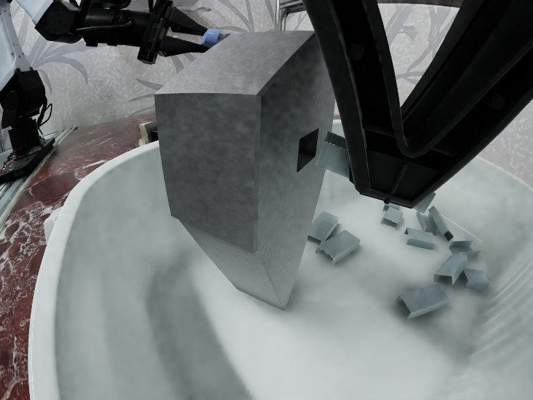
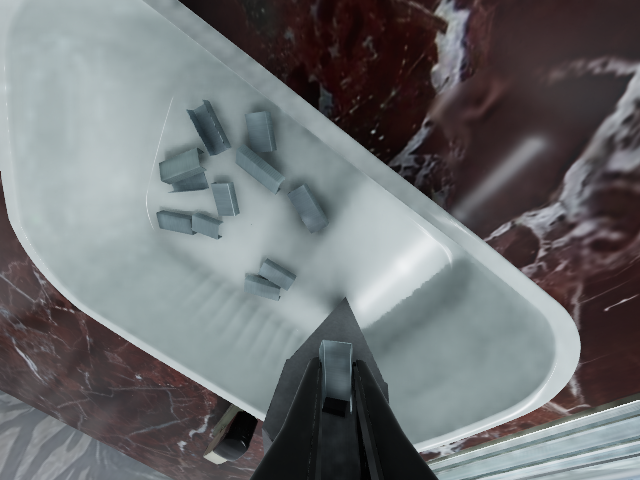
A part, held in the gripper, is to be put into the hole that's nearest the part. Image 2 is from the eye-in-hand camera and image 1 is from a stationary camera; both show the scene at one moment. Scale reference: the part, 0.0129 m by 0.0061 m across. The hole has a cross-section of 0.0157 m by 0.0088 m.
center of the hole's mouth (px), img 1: [308, 148]
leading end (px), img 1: [322, 146]
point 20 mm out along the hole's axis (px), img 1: [382, 166]
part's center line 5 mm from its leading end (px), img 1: [340, 154]
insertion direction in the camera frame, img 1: [-0.88, -0.27, 0.39]
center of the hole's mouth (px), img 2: [331, 402]
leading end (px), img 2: [337, 404]
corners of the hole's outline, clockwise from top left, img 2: [316, 388], [348, 396], [347, 418], [312, 408]
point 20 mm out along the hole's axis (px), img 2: [335, 376]
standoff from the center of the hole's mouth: 4.3 mm
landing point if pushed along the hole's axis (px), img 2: [336, 409]
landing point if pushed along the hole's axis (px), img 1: [305, 143]
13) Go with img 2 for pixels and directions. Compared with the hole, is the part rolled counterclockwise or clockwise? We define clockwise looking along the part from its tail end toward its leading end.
clockwise
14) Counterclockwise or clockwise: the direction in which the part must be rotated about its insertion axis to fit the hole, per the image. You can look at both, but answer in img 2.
counterclockwise
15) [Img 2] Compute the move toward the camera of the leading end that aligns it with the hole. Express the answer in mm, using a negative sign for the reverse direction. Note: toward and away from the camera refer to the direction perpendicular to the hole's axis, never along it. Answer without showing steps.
-2.0
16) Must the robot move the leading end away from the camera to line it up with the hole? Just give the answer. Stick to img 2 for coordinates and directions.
yes
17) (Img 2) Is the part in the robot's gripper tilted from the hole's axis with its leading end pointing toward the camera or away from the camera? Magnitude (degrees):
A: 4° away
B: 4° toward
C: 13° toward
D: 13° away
C
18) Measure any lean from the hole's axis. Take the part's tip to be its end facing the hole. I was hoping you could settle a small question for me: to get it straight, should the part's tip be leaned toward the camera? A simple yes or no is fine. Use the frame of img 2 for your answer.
No
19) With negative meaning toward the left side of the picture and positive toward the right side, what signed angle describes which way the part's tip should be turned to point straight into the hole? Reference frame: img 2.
-10°
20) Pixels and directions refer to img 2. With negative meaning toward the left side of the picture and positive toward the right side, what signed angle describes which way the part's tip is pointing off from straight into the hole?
+10°
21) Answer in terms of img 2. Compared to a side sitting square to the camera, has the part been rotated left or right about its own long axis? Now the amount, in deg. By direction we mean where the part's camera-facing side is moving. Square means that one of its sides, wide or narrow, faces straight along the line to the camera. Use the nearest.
left, 11°
